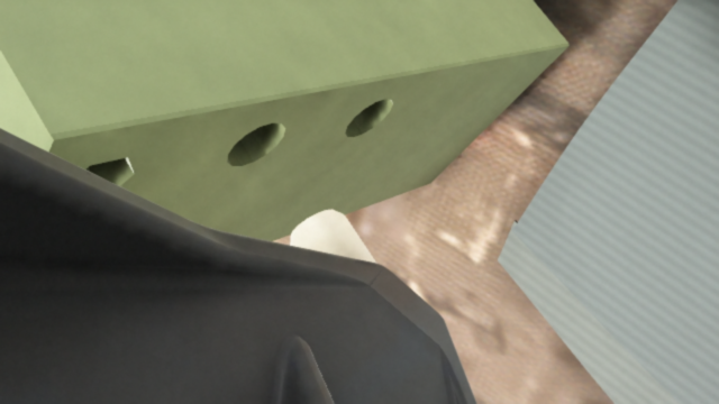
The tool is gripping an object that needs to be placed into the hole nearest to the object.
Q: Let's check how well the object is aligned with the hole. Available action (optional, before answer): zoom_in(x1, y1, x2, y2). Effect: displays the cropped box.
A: zoom_in(150, 70, 400, 320)
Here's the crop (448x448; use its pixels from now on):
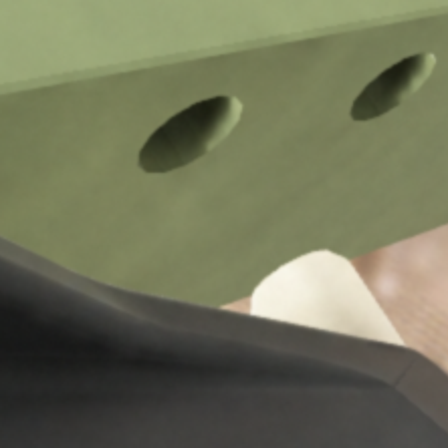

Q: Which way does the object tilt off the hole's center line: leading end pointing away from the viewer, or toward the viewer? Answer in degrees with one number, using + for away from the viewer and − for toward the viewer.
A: -2

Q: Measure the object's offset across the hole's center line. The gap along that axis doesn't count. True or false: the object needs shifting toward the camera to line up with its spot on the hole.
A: False

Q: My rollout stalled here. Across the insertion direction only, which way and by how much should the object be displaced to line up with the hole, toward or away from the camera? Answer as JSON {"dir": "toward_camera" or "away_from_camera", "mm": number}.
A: {"dir": "away_from_camera", "mm": 1.7}

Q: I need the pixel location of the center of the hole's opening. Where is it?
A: (190, 135)

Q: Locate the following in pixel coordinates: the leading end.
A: (287, 271)

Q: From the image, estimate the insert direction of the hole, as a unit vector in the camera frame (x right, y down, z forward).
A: [-0.55, -0.80, 0.24]

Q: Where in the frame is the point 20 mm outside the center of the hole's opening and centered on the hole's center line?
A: (336, 352)

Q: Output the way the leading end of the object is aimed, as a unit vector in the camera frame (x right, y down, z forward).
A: [-0.54, -0.81, 0.22]

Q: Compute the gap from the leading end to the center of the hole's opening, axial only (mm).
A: 13.5

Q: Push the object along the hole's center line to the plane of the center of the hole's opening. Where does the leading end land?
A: (189, 125)

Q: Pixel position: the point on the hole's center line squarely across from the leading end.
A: (287, 279)
